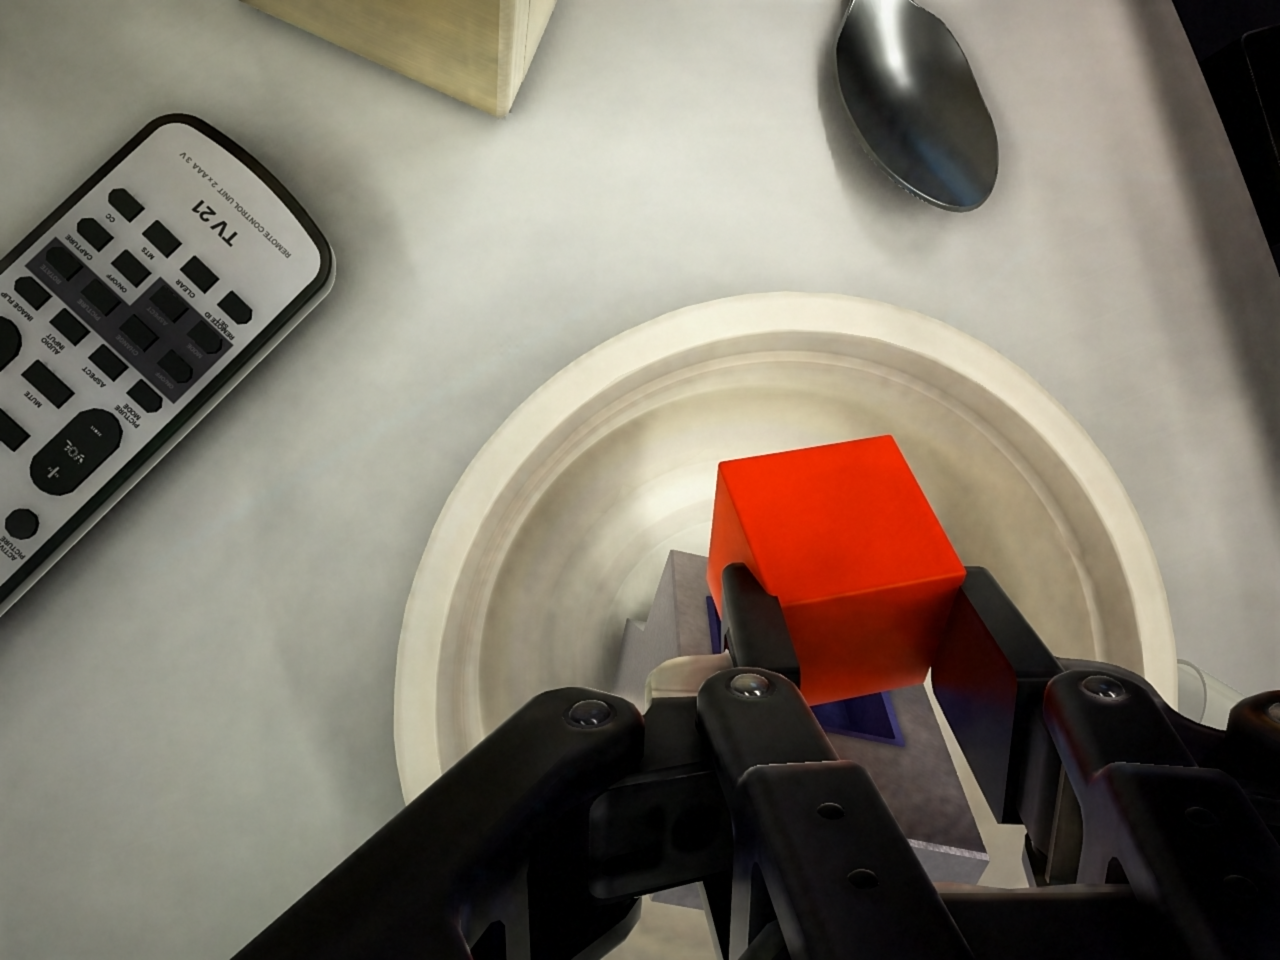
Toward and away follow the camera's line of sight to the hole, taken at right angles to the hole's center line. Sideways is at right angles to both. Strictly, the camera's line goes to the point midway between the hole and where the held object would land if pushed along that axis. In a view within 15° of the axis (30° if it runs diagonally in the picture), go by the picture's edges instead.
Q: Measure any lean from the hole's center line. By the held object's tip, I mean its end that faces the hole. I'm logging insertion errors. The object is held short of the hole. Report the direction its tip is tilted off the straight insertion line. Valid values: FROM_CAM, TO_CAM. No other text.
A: FROM_CAM
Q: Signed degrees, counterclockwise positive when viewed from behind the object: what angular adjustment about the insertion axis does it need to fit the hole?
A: -15
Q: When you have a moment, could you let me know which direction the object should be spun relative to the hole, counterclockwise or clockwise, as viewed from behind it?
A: Clockwise
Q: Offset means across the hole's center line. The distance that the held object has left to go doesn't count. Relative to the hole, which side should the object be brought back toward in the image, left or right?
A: Right
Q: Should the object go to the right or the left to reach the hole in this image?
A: The right
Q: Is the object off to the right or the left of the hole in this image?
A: The left
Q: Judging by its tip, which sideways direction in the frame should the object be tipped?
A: Left
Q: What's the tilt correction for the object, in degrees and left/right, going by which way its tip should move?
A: 7° left
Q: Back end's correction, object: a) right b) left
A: a
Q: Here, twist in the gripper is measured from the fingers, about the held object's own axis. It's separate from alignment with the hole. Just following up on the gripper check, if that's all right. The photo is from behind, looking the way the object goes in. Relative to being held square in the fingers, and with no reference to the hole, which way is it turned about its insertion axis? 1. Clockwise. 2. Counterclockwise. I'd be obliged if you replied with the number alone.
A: 2
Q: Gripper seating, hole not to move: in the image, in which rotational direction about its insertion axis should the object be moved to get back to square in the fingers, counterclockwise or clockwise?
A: Clockwise
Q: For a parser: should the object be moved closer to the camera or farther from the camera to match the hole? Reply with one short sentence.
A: It should be moved farther from the camera.
